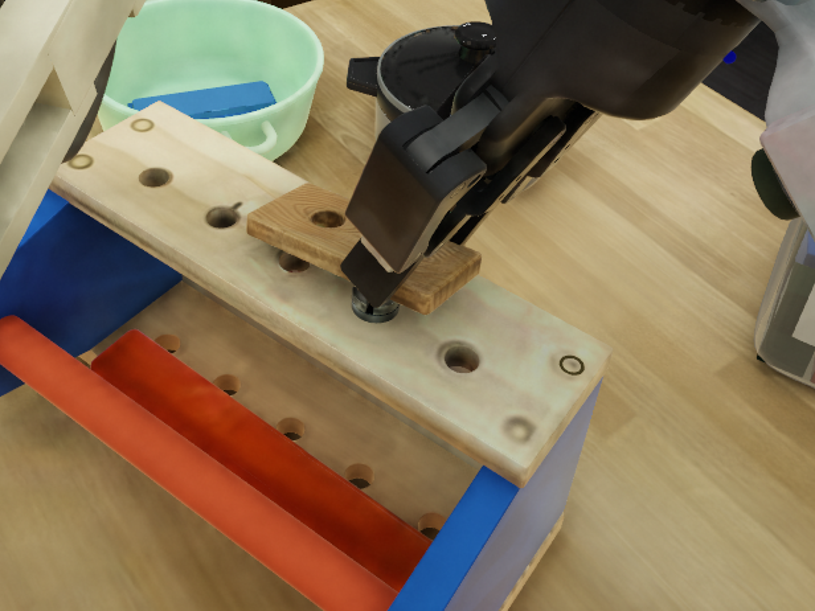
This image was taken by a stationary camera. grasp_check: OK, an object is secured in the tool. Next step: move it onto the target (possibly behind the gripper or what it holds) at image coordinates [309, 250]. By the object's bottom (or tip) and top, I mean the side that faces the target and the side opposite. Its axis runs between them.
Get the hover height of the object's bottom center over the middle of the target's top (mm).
10.0 mm
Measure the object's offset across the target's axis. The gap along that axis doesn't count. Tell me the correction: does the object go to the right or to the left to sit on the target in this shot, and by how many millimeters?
To the left, 21.0 millimeters
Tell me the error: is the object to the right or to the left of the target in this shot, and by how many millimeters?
To the right, 21.0 millimeters
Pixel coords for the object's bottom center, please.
[361, 253]
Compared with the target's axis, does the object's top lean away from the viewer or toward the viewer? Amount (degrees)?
away, 12 degrees
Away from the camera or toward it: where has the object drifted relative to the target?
Toward it
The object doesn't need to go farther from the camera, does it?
Yes, it does.
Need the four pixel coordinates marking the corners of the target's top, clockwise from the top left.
[40, 166], [159, 98], [617, 345], [527, 469]
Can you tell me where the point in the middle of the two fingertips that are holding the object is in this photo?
[397, 262]
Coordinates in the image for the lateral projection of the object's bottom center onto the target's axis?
[310, 232]
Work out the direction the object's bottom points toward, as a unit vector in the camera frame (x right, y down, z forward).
[-0.09, 0.92, 0.38]
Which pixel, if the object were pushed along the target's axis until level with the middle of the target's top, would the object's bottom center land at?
[359, 271]
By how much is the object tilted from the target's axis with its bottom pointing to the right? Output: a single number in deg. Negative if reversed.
-1
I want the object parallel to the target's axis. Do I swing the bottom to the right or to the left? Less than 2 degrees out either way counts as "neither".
neither
